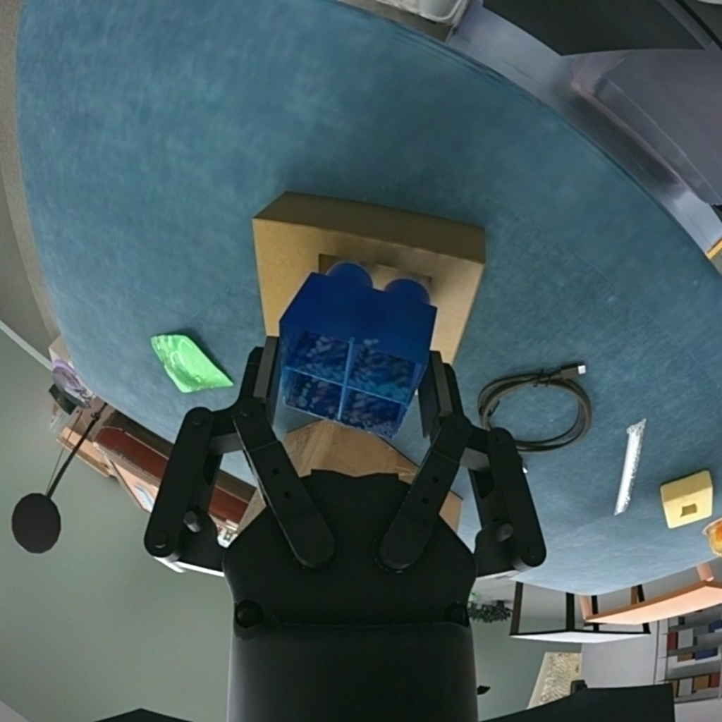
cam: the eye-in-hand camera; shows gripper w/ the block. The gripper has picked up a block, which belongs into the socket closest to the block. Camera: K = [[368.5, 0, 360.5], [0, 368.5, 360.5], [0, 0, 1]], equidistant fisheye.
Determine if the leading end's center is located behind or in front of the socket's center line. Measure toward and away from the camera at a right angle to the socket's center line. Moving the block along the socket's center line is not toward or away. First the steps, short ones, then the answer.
Leading end at (374, 310), socket at (369, 309)
Gap along the axis ≈ 12.7 mm
Pushed straight in, it lands at (379, 297)
Its miss has a component of 15.1 px toward the viewer
Scale that way ≈ 1.28 px/mm
Offset = 15.1 / 1.28 = 11.8 mm
Answer: In front

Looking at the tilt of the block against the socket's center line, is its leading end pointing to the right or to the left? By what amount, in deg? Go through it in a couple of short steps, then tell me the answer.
Leading end at (374, 310)
50 mm back along its center line: (348, 374)
If it were straight, that would be at (348, 372)
The difference has a component of 1.0 px to the right
At about 2.09 px/mm, that's 1.0 / 2.09 = 0.5 mm
Its tail end leans asin(0.5 / 50) = 1° that way, so its leading end points to the left
Answer: Left, 1°

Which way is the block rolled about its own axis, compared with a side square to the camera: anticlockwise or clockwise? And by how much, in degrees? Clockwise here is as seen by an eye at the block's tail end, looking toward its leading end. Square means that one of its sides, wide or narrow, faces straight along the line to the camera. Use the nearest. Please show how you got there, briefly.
Across its leading end, its midline runs from (326, 296) to (422, 324)
Square to the camera, that would run from (327, 292) to (420, 328)
So it's rolled about 7° anticlockwise
Answer: Anticlockwise, 7°

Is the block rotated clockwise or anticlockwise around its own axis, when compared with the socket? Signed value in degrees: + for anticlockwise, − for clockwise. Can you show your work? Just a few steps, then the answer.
Across its leading end, its midline runs from (326, 296) to (422, 324)
Matched to the socket, that would run from (326, 299) to (423, 321)
So it's rolled about 4° clockwise
Answer: -4
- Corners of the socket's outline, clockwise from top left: (318, 252), (432, 276), (412, 359), (318, 336)
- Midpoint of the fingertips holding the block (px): (352, 355)
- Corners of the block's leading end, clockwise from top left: (330, 255), (435, 284), (410, 357), (323, 331)
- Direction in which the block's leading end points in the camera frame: [0.27, -0.71, 0.65]
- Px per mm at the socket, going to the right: 1.6
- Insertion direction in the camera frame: [0.27, -0.69, 0.67]
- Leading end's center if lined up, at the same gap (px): (363, 322)
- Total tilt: 1°
